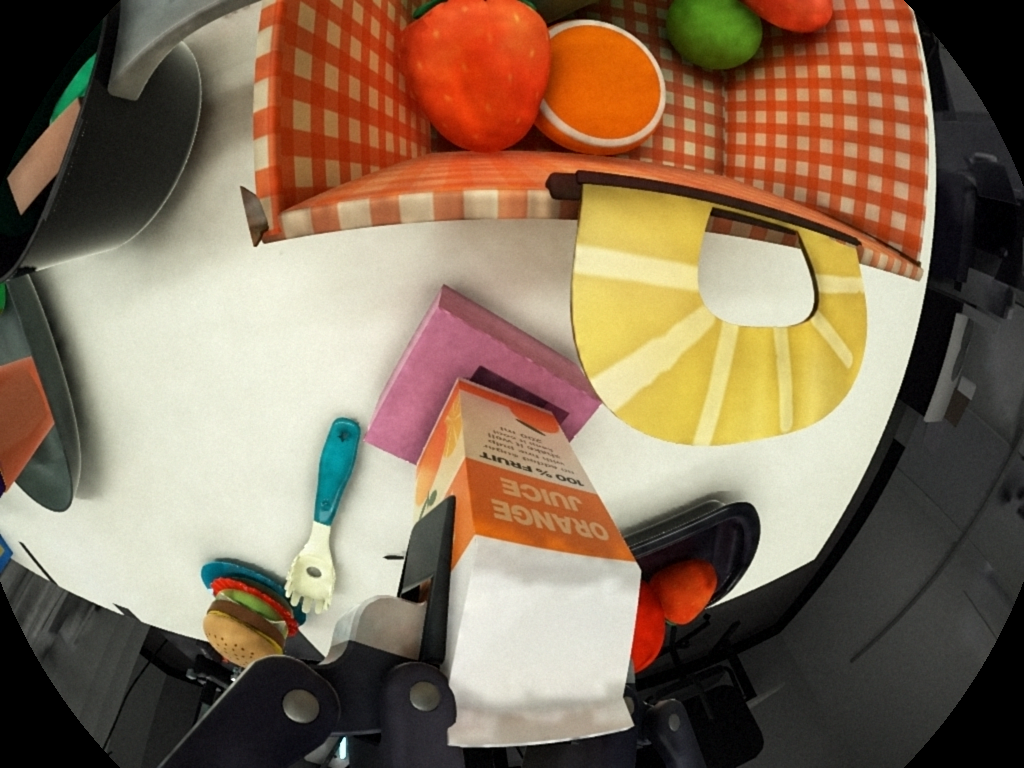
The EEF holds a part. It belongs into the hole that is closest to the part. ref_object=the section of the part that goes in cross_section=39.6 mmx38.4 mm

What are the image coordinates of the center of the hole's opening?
(495, 431)
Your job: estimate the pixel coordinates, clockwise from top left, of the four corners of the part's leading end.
(456, 374), (551, 412), (505, 491), (416, 463)
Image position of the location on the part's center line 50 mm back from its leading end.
(504, 534)
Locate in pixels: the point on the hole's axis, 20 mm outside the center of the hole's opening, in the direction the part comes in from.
(501, 464)
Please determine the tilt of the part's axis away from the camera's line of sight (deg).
31°
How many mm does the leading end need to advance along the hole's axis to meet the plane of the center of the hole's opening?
3.0 mm
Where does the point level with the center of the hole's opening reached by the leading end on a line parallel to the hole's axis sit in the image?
(482, 434)
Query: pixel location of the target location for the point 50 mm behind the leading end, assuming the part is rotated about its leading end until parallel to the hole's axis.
(494, 543)
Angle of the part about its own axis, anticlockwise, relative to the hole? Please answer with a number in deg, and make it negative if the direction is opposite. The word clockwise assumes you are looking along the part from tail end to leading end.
7
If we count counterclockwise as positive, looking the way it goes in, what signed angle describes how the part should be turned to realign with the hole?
-7°
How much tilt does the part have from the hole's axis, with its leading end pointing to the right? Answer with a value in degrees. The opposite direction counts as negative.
-3
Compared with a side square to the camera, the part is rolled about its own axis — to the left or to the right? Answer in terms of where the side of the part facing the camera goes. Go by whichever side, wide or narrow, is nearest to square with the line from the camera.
Right
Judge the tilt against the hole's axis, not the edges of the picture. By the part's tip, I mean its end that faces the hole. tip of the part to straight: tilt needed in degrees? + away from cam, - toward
-4°
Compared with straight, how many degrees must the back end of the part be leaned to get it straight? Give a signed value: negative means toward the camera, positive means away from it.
+4°
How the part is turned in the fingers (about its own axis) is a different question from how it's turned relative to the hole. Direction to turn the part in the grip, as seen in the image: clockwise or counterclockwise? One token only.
clockwise
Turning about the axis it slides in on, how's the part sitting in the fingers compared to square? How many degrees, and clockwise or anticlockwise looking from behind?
9 degrees anticlockwise
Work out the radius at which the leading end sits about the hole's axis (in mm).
5.1 mm
